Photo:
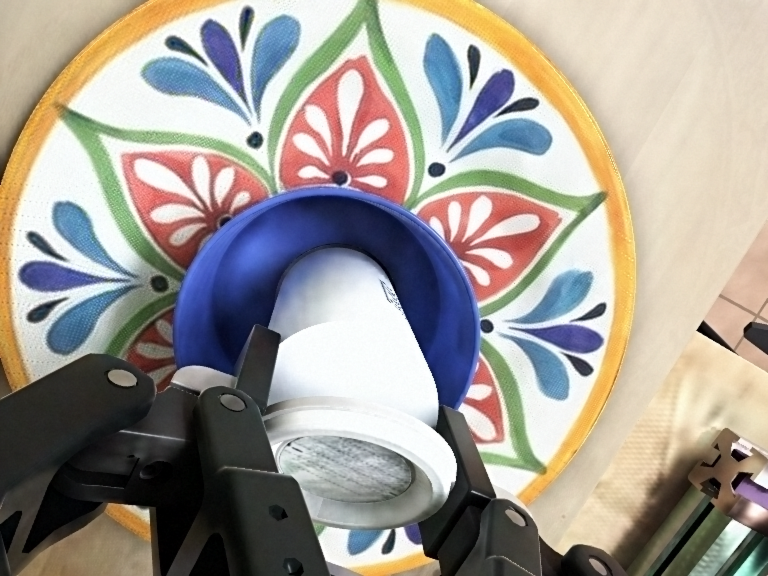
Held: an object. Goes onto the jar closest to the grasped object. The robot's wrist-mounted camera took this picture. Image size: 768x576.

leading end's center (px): [346, 460]
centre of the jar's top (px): [343, 413]
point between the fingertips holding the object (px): [346, 395]
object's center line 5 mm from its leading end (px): [343, 480]
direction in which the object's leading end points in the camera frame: [0.11, -0.70, 0.71]
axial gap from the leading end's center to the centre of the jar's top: 1.7 cm
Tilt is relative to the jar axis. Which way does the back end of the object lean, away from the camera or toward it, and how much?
Away from the camera, 30 degrees.
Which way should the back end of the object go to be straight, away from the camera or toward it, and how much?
Toward the camera, 30 degrees.
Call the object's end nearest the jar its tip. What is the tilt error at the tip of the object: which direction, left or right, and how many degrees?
Right, 12°
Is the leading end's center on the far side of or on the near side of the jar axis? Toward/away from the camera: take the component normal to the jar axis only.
far side
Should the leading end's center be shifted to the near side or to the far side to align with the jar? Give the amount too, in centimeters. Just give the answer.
0.4 cm to the near side
